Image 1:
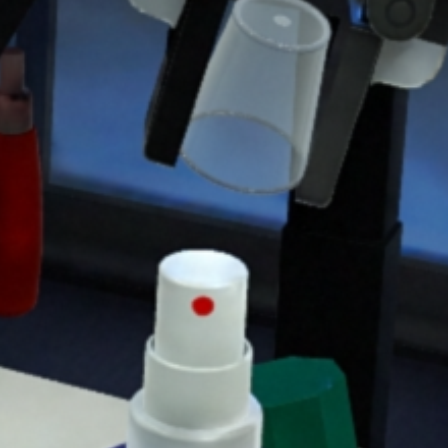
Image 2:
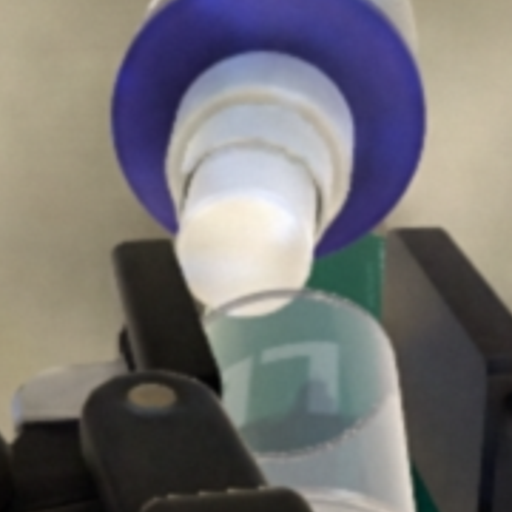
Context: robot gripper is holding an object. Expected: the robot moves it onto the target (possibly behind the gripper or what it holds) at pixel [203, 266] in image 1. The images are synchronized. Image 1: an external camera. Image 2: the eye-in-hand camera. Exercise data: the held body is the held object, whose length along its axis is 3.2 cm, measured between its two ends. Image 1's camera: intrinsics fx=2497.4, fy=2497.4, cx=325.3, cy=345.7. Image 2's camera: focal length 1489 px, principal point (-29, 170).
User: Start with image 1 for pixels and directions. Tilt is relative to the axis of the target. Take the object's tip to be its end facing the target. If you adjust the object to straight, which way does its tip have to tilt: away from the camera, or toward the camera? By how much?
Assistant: Toward the camera, 13 degrees

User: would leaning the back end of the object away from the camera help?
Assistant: yes

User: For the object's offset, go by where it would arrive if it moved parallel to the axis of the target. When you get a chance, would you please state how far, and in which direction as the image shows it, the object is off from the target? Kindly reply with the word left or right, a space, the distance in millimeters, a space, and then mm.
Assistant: right 5.9 mm

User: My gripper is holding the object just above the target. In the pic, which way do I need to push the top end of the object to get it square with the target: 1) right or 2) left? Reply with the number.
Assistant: 2

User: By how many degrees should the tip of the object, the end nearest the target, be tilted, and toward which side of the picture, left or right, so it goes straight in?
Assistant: 11° to the right

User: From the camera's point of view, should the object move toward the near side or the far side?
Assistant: Toward the far side.

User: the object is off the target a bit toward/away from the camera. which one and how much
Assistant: toward, 2.6 mm
